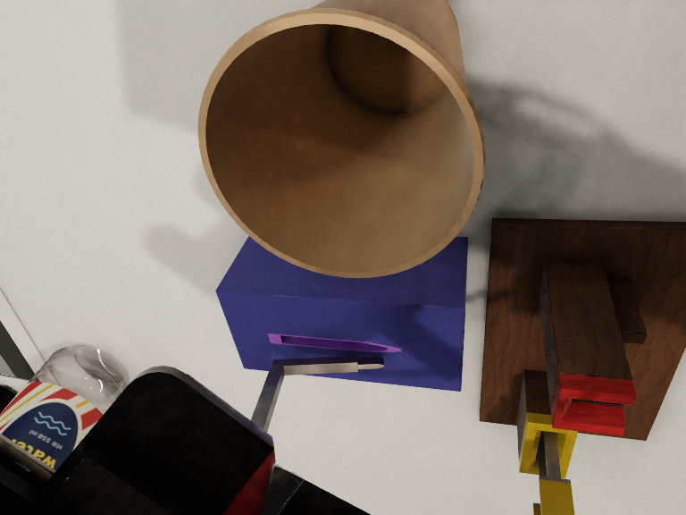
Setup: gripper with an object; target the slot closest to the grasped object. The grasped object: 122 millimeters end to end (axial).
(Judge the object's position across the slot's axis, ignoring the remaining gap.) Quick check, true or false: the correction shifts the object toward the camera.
True
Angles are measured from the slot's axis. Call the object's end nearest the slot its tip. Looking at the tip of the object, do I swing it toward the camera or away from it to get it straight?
Toward
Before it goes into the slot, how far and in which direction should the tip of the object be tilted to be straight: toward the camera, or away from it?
27.0° toward the camera
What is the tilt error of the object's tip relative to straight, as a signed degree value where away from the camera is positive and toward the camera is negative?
+27.0°
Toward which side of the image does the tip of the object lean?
Left
